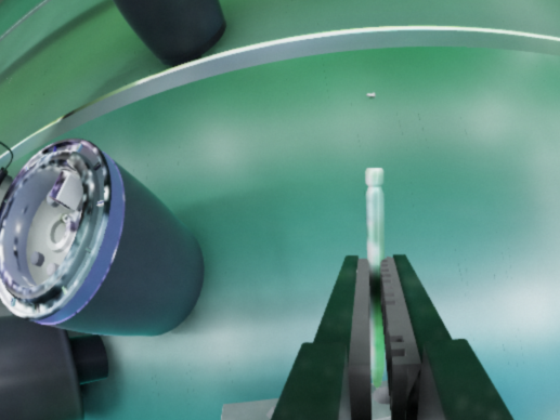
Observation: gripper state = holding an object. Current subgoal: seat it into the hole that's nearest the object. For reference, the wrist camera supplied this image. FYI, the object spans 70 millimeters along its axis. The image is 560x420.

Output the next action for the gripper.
Shift the object 3.0 mm right and 1.6 mm closer to the camera. Then guide it straight in.
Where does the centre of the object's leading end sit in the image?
[377, 390]
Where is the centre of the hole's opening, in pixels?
[386, 395]
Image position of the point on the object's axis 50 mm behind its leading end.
[375, 241]
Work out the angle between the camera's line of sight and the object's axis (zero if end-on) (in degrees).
52°
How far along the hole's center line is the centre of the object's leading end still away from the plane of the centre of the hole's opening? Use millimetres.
0.9 mm
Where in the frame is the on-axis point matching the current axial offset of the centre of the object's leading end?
[386, 393]
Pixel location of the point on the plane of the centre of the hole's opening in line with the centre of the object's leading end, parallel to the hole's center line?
[377, 392]
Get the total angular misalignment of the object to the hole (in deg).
1°
